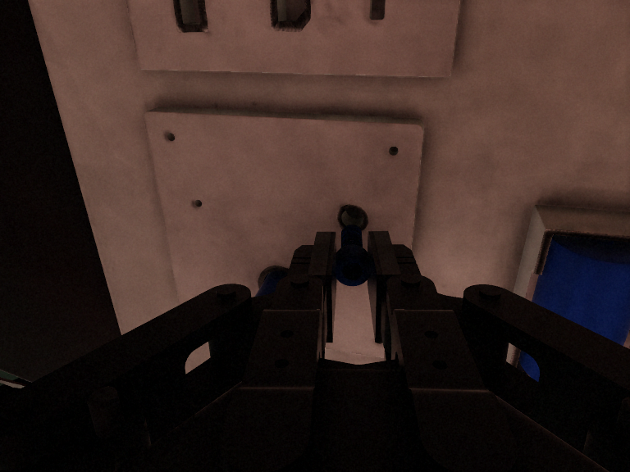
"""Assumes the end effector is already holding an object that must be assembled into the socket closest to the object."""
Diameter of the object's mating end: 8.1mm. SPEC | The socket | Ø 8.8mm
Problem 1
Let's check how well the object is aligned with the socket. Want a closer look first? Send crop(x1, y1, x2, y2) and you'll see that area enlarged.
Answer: crop(300, 190, 400, 290)
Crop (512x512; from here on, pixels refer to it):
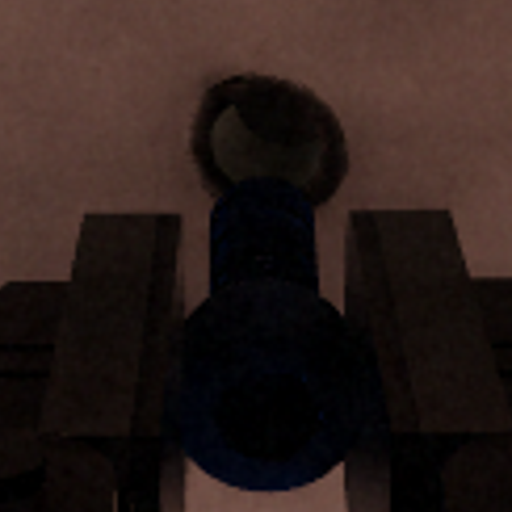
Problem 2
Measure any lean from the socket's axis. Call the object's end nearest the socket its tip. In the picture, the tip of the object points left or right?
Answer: left
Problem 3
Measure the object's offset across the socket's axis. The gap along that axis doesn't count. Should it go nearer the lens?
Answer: Yes
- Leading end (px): (261, 220)
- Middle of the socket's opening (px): (265, 148)
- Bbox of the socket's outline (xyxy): [211, 96, 321, 198]
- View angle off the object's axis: 28.2°
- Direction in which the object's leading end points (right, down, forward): [0.06, -0.48, 0.88]
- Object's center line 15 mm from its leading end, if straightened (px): (225, 314)
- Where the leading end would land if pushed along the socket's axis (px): (270, 196)
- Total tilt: 10.6°
